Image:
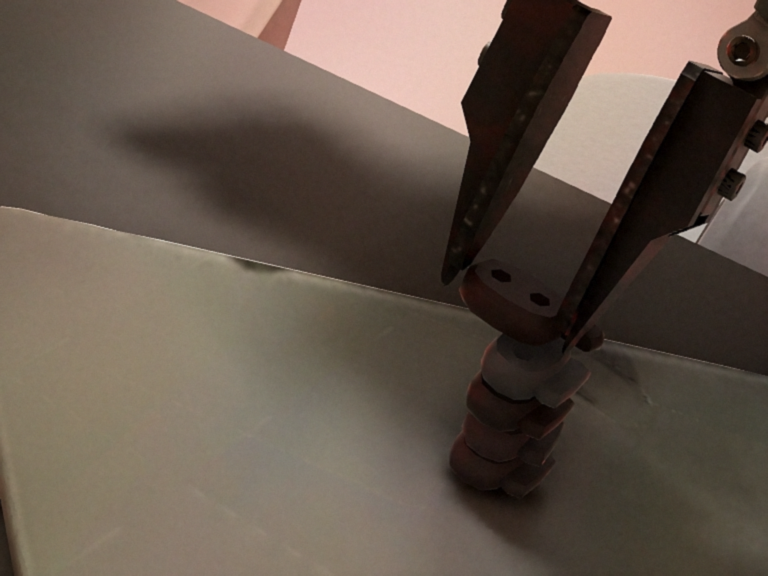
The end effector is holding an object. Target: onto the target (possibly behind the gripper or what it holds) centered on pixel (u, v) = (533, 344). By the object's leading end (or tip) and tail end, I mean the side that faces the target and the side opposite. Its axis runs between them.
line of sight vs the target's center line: 56.9°
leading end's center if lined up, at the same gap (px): (534,342)
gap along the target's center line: 0.7 mm

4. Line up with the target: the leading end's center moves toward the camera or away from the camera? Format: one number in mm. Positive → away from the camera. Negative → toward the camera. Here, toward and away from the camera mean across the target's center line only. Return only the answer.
-4.2
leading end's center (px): (508,316)
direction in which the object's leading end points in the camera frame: [-0.30, 0.78, 0.55]

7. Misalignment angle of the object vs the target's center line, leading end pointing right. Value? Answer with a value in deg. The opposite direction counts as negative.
1.4

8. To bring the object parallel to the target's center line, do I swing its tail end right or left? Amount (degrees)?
right, 1.4°
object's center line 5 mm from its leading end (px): (516,296)
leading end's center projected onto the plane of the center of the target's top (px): (506,319)
